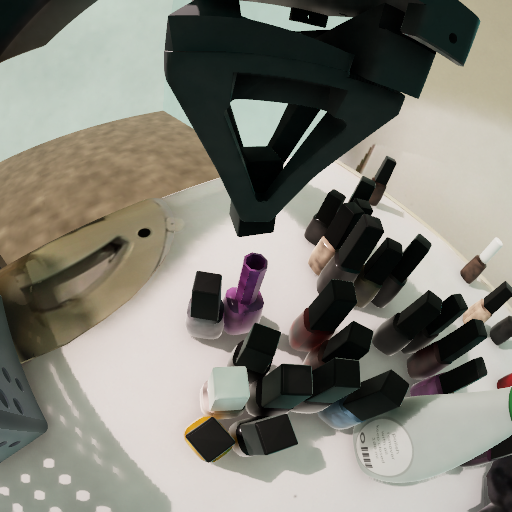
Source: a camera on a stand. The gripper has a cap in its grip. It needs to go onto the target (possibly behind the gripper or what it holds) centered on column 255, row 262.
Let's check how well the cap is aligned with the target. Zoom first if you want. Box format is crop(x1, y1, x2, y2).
crop(130, 130, 330, 330)
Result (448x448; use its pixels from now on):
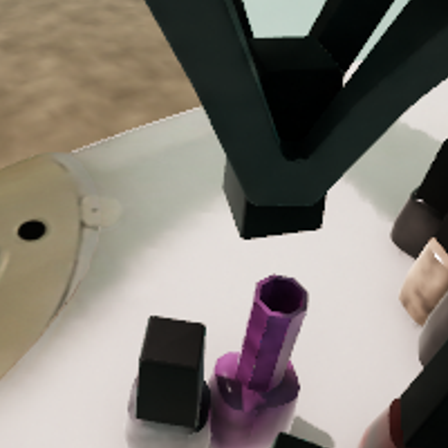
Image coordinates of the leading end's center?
[271, 205]
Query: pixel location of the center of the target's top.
[281, 296]
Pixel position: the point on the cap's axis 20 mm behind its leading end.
[280, 136]
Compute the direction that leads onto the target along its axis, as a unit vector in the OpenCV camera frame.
[-0.19, 0.65, 0.73]
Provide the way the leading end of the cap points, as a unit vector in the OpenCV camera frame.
[-0.11, 0.64, 0.76]
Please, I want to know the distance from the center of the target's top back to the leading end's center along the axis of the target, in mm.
24.8
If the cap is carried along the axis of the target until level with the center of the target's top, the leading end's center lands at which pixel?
[254, 275]
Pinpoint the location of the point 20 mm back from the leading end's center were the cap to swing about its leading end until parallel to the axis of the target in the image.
[287, 136]
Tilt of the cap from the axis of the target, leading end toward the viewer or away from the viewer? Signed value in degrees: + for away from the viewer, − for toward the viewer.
2
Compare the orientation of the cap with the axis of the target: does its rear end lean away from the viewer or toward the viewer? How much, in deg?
2 deg toward
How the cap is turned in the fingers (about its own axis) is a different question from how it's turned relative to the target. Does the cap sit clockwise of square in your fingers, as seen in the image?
No
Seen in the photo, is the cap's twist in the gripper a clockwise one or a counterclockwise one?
It's a counterclockwise twist.
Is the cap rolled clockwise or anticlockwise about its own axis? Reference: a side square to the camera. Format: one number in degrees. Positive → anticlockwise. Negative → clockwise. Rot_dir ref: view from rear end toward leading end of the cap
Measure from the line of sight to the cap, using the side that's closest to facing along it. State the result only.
22
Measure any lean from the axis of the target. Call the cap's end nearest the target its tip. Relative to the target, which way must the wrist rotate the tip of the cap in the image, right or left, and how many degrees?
Left, 4 degrees
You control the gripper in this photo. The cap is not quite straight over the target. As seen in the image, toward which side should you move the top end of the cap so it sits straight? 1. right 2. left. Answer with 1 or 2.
1
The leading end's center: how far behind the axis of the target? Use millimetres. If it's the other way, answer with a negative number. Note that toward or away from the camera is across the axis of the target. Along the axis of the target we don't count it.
4.6
